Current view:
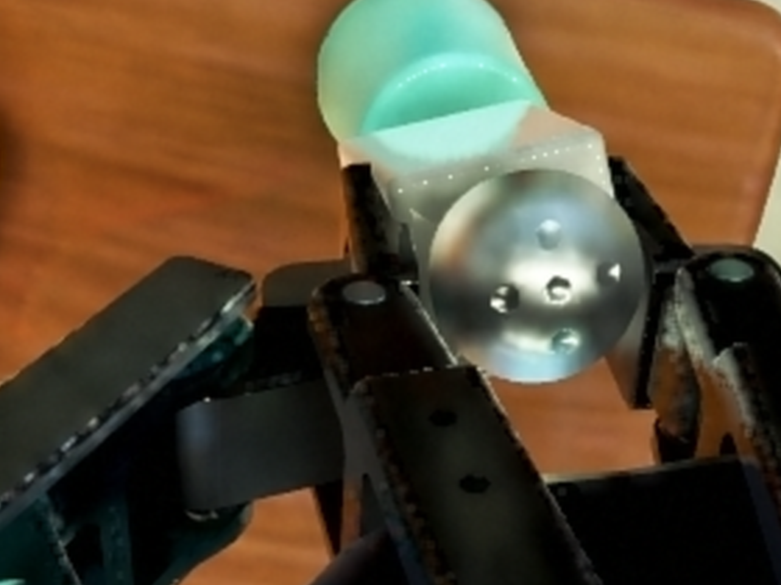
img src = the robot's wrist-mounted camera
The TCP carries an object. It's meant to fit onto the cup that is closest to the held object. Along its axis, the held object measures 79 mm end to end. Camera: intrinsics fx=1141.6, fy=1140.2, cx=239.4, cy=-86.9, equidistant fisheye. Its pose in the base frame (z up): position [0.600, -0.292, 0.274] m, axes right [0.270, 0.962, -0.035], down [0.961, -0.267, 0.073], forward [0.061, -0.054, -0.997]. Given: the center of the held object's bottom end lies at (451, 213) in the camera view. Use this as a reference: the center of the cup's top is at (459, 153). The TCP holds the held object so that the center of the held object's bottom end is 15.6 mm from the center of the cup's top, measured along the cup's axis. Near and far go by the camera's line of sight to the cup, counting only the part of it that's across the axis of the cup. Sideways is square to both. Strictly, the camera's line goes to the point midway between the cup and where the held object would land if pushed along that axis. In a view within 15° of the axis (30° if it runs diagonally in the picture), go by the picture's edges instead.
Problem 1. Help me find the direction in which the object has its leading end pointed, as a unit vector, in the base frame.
[0.21, -0.06, -0.97]
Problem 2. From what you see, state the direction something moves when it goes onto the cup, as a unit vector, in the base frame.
[0.00, 0.00, -1.00]
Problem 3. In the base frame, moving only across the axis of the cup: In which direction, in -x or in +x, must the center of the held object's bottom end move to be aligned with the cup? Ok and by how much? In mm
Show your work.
Move right ≈ 6.1 mm, along [-0.19, 0.98, 0.00]
Move away from the camera ≈ -4.5 mm, along [0.98, 0.19, 0.00]
x: 6.1 × -0.19 + -4.5 × 0.98 = -5.6 mm
=> 5.6 mm -x
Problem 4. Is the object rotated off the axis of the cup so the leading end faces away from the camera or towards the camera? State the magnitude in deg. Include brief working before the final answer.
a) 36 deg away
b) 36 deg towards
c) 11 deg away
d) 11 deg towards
Leading end at (451, 213)
50 mm back along its center line: (507, 254)
If it were straight, that would be at (503, 332)
The difference has a component of 64.9 px towards the camera
At about 6.54 px/mm, that's 64.9 / 6.54 = 9.9 mm
Its back end leans asin(9.9 / 50) = 11° that way, so its leading end points away from the camera
=> c
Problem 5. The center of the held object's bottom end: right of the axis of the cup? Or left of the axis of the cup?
left
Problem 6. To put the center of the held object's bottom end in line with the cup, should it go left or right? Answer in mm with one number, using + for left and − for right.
-6.1
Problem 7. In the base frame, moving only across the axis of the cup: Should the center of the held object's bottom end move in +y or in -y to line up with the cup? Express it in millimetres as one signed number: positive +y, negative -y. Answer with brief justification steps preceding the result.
Move right ≈ 6.1 mm, along [-0.19, 0.98, 0.00]
Move away from the camera ≈ -4.5 mm, along [0.98, 0.19, 0.00]
y: 6.1 × 0.98 + -4.5 × 0.19 = 5.1 mm
=> 5.1
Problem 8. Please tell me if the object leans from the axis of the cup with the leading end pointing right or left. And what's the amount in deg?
6 deg left
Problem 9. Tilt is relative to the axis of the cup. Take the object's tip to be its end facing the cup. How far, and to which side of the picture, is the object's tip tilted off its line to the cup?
6° to the left
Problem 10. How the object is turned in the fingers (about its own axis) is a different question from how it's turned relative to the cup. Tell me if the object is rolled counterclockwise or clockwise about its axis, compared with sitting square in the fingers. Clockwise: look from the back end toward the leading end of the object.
counterclockwise
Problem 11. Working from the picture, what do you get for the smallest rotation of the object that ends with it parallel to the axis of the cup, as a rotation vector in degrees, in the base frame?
[3, 12, 0]
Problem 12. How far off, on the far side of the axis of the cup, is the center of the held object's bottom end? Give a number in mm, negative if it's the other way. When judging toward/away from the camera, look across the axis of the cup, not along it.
4.5
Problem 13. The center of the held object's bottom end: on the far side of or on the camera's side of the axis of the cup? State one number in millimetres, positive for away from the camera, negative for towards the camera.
4.5
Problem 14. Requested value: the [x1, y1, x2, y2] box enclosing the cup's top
[360, 56, 554, 245]
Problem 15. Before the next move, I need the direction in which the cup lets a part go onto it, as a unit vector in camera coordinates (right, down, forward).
[0.04, -0.07, 1.00]
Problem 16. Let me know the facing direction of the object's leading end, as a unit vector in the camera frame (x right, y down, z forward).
[0.03, 0.15, 0.99]
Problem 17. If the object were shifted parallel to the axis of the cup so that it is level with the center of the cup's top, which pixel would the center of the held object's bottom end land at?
(439, 187)
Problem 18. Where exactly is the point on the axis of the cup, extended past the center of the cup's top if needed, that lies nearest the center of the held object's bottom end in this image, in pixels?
(472, 177)
